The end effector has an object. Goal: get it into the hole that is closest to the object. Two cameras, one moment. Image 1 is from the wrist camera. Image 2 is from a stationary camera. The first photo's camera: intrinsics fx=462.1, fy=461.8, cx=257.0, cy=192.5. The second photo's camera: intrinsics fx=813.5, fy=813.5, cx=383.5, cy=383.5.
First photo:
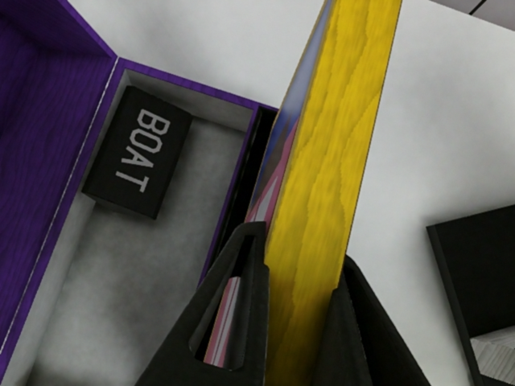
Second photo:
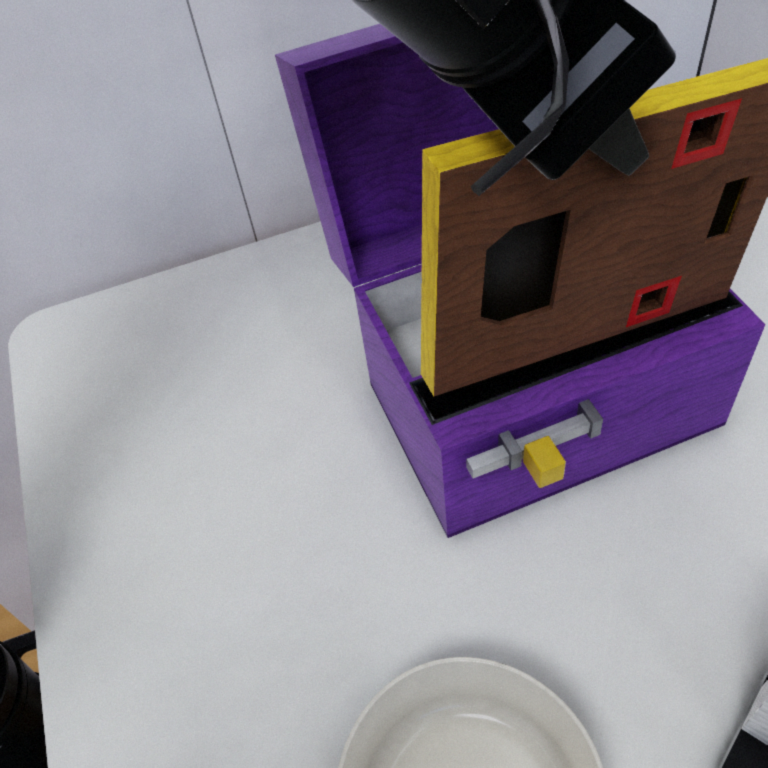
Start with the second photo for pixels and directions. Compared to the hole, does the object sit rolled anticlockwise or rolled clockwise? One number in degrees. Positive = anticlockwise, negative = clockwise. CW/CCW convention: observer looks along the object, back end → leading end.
1

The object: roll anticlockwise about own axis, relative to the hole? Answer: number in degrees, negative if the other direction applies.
1

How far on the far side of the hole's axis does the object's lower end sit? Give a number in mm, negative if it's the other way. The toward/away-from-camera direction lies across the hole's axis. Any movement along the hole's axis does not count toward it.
-5.4

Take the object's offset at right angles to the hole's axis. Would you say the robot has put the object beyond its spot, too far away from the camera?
No

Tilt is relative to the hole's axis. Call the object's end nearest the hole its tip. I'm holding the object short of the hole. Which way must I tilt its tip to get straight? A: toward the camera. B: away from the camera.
B

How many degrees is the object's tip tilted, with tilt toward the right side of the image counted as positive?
-3°
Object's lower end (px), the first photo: x=243, y=285
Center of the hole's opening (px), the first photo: x=234, y=276
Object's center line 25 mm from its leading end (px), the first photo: x=249, y=282
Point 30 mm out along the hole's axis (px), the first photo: x=239, y=276
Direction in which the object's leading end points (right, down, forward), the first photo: [-0.13, 0.25, 0.96]
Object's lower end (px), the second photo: x=578, y=334
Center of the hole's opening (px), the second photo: x=577, y=343
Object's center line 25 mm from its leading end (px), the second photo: x=586, y=299
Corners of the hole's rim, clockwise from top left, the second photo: x=411, y=383, x=708, y=272, x=738, y=303, x=432, y=420
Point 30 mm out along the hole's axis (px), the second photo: x=583, y=303
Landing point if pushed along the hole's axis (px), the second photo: x=576, y=350
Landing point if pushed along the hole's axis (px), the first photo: x=241, y=285
